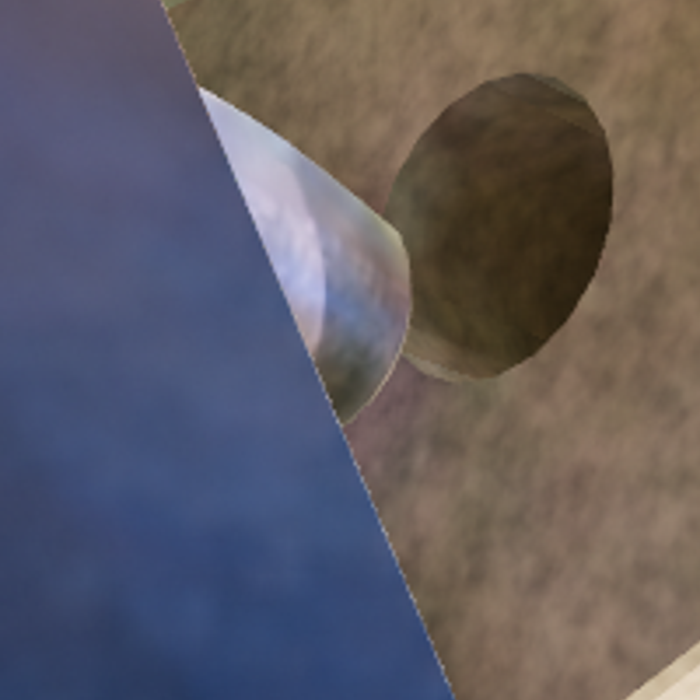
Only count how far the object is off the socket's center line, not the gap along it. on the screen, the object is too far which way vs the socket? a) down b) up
a

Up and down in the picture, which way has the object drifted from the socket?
Down

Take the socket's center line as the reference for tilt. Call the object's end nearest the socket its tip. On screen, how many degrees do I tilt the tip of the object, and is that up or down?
5°, up

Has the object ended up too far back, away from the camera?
Yes

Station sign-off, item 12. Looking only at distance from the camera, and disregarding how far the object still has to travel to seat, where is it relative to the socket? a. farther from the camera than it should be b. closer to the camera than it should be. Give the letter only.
a

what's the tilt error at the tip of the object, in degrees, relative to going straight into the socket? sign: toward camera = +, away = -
+5°

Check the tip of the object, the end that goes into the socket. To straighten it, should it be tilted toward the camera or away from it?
Away from it
